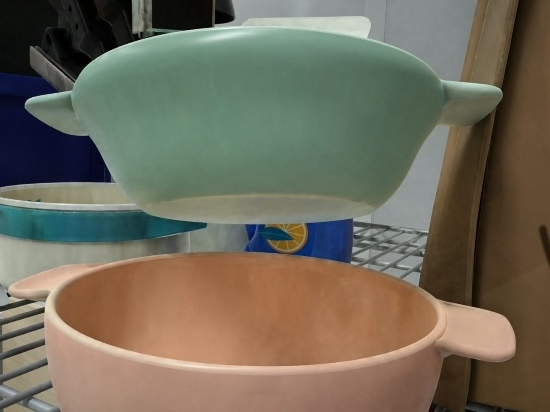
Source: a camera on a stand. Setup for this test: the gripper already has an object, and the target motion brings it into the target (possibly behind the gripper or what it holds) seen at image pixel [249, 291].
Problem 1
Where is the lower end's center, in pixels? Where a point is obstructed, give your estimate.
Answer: [260, 212]
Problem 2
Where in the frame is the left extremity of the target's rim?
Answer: [65, 284]
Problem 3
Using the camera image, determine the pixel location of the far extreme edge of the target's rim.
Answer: [252, 252]
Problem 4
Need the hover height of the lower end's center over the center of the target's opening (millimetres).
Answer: 23.3
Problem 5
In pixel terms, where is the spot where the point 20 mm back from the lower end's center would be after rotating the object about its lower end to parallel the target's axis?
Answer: [262, 152]
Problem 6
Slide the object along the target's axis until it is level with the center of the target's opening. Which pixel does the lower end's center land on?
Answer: [257, 280]
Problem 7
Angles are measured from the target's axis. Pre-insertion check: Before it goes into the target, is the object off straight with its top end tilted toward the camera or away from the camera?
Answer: Its top end is tilted 15° away from the camera.
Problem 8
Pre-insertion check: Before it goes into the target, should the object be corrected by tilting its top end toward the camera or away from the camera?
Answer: Its top end should be tilted 15° toward the camera.
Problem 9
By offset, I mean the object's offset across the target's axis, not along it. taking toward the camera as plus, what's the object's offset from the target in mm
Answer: -13.4 mm
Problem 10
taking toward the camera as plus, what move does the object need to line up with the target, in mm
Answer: +13.4 mm
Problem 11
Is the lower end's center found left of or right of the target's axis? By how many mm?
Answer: 2.2 mm right
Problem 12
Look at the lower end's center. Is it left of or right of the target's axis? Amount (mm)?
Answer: 2.2 mm right
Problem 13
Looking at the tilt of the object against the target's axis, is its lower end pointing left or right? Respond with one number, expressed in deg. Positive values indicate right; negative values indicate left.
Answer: 2
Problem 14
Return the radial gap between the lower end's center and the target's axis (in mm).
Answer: 13.6
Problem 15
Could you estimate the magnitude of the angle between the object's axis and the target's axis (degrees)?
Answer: 16
